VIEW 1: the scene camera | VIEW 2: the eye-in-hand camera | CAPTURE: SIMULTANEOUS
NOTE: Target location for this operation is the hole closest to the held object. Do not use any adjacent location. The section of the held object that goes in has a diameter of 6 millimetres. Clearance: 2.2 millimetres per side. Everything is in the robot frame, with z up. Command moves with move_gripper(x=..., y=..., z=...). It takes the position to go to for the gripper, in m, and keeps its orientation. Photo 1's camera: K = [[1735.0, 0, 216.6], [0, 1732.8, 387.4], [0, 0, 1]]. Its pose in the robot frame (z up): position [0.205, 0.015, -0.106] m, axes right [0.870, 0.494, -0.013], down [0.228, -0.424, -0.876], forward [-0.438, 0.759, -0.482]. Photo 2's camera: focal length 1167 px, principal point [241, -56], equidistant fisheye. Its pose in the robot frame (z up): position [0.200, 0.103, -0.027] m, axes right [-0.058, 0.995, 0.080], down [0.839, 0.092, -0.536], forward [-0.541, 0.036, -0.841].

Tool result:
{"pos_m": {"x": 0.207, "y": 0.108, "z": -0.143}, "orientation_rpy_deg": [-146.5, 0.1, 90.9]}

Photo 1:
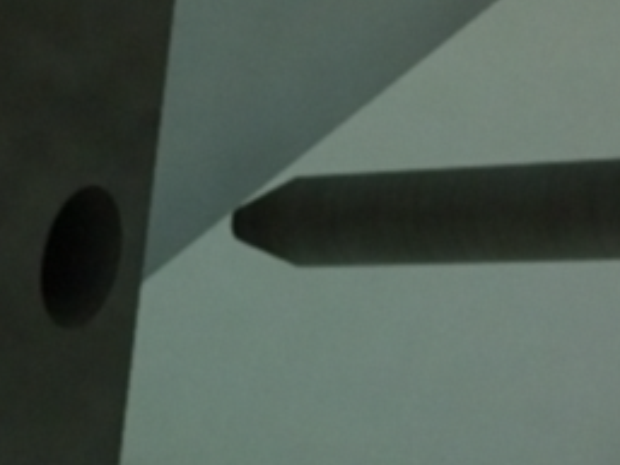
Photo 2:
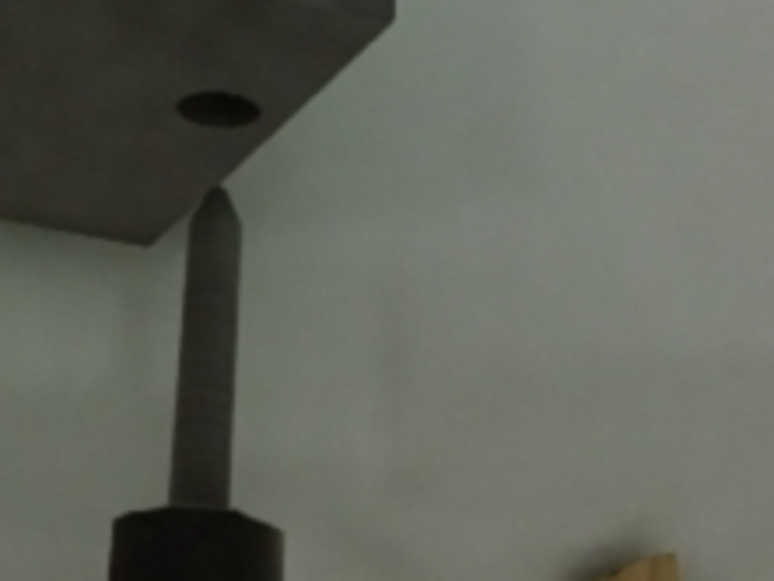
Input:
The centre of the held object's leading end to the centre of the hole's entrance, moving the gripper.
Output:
move_gripper(x=0.195, y=0.108, z=-0.148)

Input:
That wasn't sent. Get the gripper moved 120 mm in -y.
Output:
move_gripper(x=0.207, y=-0.012, z=-0.143)
